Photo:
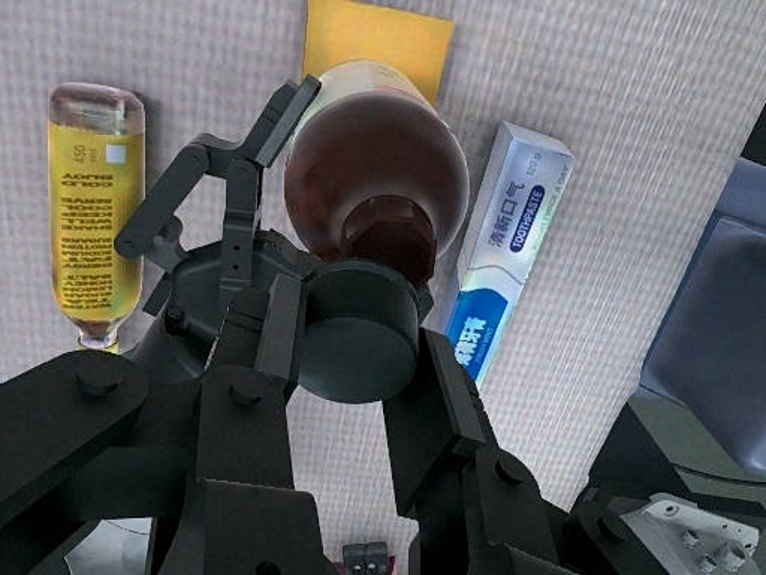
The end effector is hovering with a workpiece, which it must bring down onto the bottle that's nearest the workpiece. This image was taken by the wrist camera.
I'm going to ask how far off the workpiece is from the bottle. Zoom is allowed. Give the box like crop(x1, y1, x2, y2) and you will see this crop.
crop(210, 130, 510, 430)
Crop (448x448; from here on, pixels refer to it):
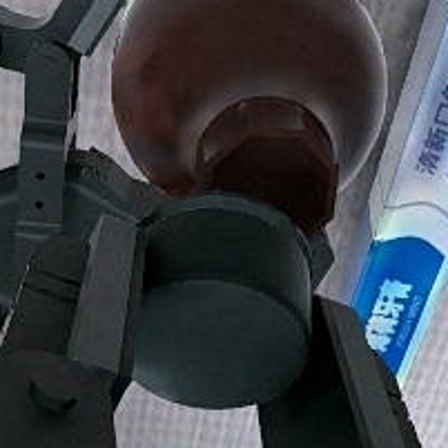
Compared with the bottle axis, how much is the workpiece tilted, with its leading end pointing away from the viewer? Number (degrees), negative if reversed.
-12
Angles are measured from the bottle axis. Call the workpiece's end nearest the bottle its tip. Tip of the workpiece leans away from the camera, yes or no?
No
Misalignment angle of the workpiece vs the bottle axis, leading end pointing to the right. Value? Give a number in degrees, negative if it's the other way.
8
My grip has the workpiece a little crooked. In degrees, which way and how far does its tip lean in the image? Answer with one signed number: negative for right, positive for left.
-8°
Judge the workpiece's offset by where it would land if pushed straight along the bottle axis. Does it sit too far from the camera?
Yes.
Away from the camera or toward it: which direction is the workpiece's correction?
Toward the camera.
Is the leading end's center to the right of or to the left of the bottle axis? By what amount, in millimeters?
left, 10 mm
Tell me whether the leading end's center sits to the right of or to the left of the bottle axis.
left
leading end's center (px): [219, 265]
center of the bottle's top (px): [270, 191]
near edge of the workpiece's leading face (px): [203, 191]
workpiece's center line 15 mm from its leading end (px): [211, 337]
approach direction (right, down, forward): [-0.08, -0.47, 0.88]
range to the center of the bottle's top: 13.5 cm
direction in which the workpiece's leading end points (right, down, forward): [0.04, -0.65, 0.75]
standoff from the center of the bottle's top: 10 mm
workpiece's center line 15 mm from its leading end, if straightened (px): [222, 319]
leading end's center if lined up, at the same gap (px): [276, 219]
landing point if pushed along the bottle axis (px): [217, 235]
